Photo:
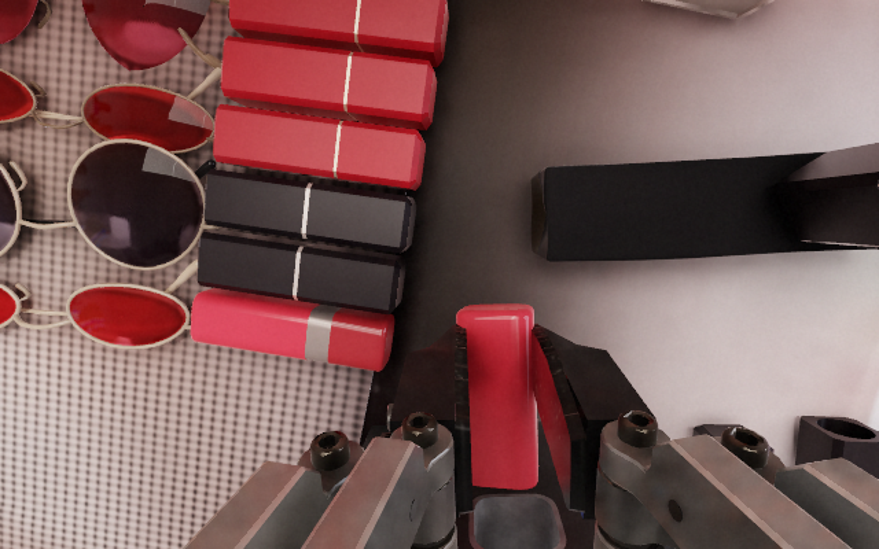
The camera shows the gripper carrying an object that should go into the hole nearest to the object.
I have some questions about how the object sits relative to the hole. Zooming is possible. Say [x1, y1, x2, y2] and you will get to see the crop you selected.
[320, 199, 670, 549]
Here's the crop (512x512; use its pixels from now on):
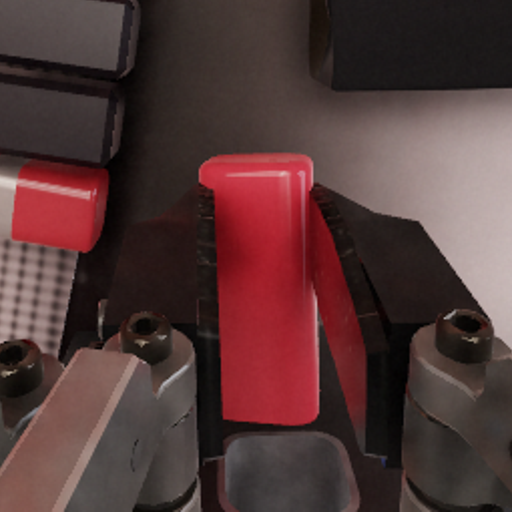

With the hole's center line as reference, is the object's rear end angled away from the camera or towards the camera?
away

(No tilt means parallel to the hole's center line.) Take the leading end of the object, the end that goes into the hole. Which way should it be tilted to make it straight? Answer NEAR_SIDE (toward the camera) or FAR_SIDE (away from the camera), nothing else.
FAR_SIDE

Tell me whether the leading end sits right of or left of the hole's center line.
left

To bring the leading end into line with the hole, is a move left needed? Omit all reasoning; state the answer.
no

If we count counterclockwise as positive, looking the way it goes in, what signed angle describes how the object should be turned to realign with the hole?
9°

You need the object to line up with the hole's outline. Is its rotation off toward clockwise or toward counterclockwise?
It's off toward clockwise.

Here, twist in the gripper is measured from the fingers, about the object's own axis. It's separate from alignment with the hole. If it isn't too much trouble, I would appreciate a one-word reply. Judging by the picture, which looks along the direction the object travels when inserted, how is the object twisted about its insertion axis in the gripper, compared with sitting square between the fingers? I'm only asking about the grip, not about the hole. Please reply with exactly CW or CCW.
CW

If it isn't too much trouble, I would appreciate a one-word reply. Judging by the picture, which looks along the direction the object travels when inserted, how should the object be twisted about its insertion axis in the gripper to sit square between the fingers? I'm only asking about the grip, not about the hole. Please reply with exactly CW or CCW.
CCW

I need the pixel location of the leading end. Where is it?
(264, 396)

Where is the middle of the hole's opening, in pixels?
(284, 472)

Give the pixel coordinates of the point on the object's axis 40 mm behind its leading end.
(257, 189)

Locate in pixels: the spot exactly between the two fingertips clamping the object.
(254, 194)

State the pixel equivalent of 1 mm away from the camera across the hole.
3.5

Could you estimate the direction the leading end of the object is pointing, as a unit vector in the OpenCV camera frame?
[0.03, 1.00, 0.02]

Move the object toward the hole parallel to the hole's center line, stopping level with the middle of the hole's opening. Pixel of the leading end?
(267, 471)

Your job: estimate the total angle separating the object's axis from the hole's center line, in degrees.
6 degrees
